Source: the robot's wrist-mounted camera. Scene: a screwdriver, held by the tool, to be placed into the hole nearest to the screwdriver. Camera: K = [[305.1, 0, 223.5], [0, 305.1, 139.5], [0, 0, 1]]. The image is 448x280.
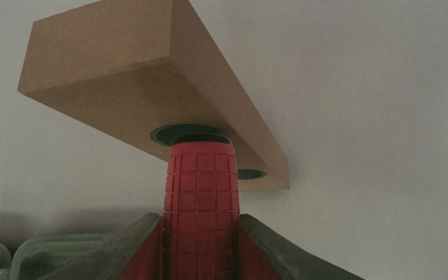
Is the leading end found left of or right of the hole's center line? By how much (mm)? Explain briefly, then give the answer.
Leading end at (202, 136), hole at (189, 138)
Gap along the axis ≈ 2.9 mm
Pushed straight in, it lands at (202, 127)
Its miss has a component of 12.8 px right
Scale that way ≈ 3.11 px/mm
Offset = 12.8 / 3.11 = 4.1 mm
=> right, 4.1 mm
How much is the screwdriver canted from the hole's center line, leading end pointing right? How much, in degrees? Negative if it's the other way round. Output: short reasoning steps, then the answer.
Leading end at (202, 136)
30 mm back along its center line: (201, 239)
If it were straight, that would be at (200, 239)
The difference has a component of 2.0 px right
At about 3.59 px/mm, that's 2.0 / 3.59 = 0.6 mm
Its back end leans asin(0.6 / 30) = 1° that way, so its leading end points left
=> -1
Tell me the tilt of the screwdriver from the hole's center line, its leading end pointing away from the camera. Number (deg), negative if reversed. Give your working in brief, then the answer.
If it were straight, the screwdriver would be seen about 70° from end-on
It's seen about 78° from end-on
Its back end leans 78 - 70 = 8° away from the camera, so its leading end points toward the camera
=> -8
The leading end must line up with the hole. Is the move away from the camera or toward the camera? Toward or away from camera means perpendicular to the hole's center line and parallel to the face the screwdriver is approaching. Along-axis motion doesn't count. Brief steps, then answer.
Leading end at (202, 136), hole at (189, 138)
Gap along the axis ≈ 2.9 mm
Pushed straight in, it lands at (202, 127)
Its miss has a component of 11.1 px toward the camera
Scale that way ≈ 1.06 px/mm
Offset = 11.1 / 1.06 = 10.5 mm
=> away
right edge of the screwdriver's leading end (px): (230, 136)
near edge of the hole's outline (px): (188, 126)
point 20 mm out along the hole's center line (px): (187, 197)
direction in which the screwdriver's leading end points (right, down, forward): [-0.01, -0.98, 0.20]
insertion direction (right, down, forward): [0.00, -0.95, 0.32]
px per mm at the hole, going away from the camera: 1.0
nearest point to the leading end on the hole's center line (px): (189, 146)
